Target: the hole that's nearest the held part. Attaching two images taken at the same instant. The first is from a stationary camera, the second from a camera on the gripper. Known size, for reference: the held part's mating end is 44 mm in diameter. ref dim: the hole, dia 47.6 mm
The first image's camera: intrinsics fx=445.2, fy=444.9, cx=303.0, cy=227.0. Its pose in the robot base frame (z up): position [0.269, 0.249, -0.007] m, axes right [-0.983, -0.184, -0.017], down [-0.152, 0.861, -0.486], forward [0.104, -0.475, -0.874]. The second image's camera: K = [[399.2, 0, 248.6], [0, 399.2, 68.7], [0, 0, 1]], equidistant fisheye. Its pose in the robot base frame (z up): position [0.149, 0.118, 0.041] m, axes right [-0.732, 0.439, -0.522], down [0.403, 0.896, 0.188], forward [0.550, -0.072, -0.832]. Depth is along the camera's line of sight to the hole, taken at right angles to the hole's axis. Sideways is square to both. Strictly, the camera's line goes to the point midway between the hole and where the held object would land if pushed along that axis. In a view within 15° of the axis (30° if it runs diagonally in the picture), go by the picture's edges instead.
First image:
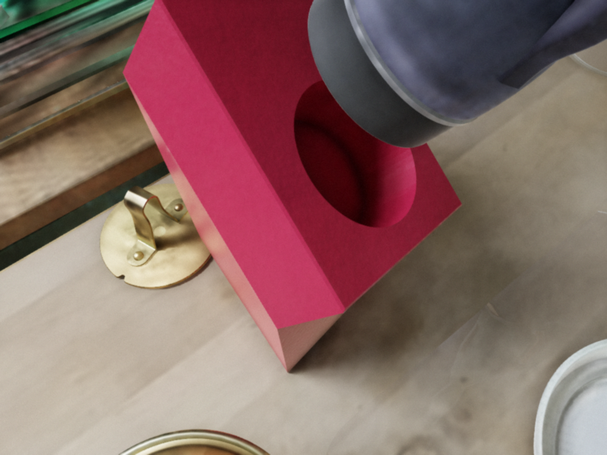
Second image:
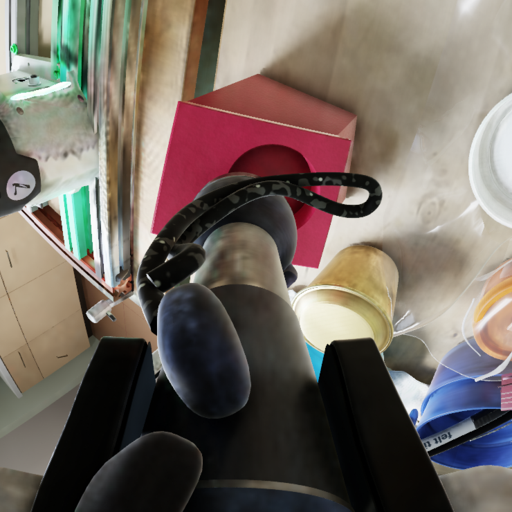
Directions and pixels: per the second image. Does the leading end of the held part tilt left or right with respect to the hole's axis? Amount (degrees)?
Left, 1°
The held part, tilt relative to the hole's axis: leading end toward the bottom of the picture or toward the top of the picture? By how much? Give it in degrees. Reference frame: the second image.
0°
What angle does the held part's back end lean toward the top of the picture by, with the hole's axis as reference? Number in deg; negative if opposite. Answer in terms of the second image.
0
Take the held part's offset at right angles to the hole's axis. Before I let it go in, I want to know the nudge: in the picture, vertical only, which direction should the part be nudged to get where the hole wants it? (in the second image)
Up
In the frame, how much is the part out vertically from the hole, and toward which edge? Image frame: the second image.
6.7 mm, toward the bottom edge
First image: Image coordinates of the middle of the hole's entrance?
(361, 150)
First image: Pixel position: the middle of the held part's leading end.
(378, 67)
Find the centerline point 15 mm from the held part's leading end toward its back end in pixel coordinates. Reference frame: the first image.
(427, 26)
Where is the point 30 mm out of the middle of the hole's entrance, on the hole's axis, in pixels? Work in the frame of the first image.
(442, 97)
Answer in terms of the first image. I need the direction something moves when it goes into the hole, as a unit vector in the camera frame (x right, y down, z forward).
[-0.57, 0.30, 0.77]
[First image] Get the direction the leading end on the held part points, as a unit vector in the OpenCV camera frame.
[-0.58, 0.30, 0.76]
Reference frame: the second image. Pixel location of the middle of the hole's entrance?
(272, 191)
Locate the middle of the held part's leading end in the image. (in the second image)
(240, 218)
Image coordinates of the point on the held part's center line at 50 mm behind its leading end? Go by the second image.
(240, 261)
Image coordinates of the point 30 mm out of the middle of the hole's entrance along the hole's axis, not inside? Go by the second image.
(277, 206)
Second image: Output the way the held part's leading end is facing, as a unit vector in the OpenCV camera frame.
[-0.02, 0.09, 1.00]
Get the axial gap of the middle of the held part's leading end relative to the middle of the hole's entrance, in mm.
25.1 mm
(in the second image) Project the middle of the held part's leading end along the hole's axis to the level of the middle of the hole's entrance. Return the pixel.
(240, 204)
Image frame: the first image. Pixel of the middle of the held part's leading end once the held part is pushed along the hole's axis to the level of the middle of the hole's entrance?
(316, 118)
